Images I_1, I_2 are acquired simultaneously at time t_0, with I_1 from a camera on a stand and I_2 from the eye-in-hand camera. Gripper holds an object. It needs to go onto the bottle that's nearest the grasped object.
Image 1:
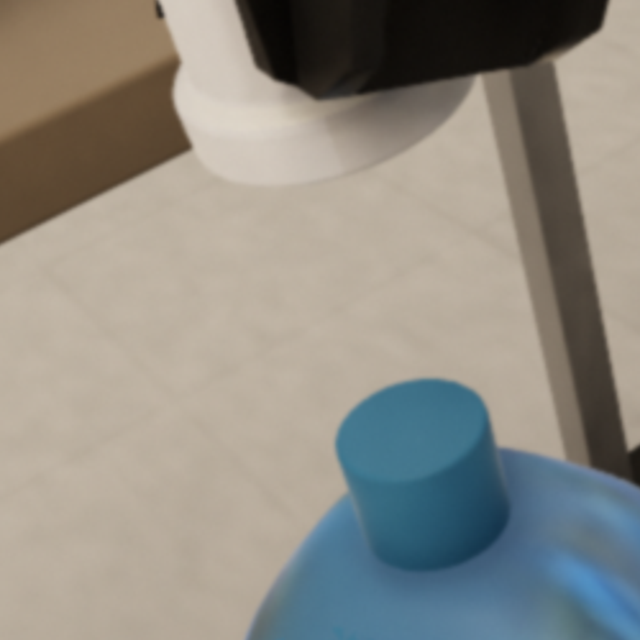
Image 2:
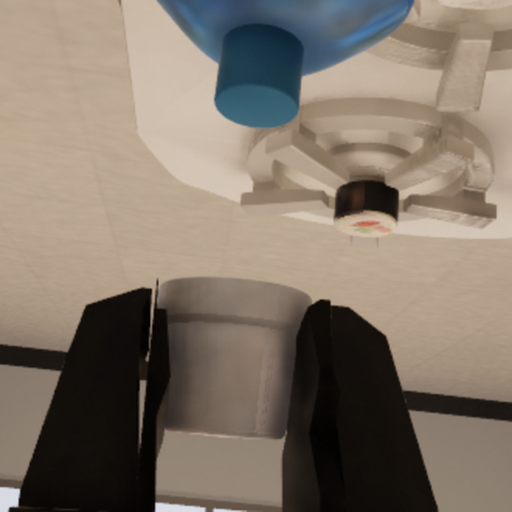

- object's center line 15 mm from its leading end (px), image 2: (228, 382)

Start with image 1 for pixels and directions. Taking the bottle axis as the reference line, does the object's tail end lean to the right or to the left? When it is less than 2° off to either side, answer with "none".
left

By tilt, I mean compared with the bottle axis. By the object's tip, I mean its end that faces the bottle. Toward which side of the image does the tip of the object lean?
Right

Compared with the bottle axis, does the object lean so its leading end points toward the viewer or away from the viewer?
away

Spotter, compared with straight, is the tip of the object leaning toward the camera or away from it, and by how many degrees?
Away from the camera, 3°
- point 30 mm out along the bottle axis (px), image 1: (333, 164)
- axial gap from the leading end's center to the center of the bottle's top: 35.4 mm

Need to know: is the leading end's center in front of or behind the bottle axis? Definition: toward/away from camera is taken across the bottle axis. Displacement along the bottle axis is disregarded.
behind
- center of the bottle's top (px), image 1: (410, 425)
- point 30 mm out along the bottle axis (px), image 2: (238, 265)
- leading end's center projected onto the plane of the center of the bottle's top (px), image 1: (426, 416)
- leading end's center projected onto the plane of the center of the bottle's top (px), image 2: (257, 103)
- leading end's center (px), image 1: (336, 100)
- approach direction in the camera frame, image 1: [0.22, 0.80, 0.55]
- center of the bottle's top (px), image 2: (256, 108)
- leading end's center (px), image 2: (236, 292)

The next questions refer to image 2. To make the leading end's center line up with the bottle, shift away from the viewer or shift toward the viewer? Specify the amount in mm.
1.9 mm away
